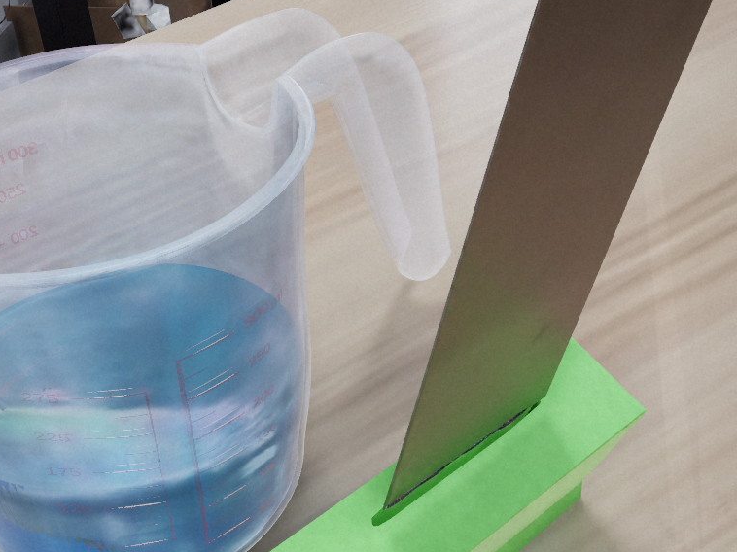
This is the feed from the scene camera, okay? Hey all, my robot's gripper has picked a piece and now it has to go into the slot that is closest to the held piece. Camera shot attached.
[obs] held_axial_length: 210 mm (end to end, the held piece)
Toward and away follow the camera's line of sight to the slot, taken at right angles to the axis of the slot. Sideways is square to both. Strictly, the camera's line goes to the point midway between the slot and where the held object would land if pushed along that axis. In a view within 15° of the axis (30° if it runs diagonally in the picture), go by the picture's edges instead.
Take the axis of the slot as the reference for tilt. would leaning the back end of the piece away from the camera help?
no

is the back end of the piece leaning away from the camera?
yes

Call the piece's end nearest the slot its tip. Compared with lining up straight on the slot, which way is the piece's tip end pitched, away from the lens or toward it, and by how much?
Toward the lens, 6.4°

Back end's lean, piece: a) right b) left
b

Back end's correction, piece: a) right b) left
a

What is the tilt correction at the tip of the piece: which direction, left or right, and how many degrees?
Left, 10.0°
